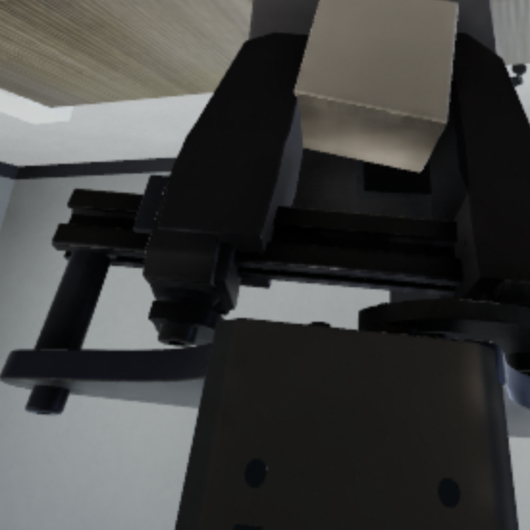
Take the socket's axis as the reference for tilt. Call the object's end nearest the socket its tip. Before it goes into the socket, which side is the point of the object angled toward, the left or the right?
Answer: It's angled toward the right.

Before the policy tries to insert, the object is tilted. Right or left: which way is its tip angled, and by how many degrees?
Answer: Right, 7 degrees

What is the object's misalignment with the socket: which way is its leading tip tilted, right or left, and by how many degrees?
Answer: Right, 7 degrees

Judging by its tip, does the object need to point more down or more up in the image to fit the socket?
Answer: up

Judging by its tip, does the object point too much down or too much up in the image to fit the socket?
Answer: down

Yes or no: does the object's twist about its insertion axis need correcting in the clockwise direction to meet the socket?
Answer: No

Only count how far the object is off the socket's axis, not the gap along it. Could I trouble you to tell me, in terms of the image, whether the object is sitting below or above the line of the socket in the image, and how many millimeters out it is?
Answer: Above, 3.5 mm

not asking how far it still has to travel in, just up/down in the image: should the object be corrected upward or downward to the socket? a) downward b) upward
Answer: a

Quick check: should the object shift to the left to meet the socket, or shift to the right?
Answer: It should shift to the right.

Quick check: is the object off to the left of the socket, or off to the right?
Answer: It's off to the left.

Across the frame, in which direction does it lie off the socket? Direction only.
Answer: left
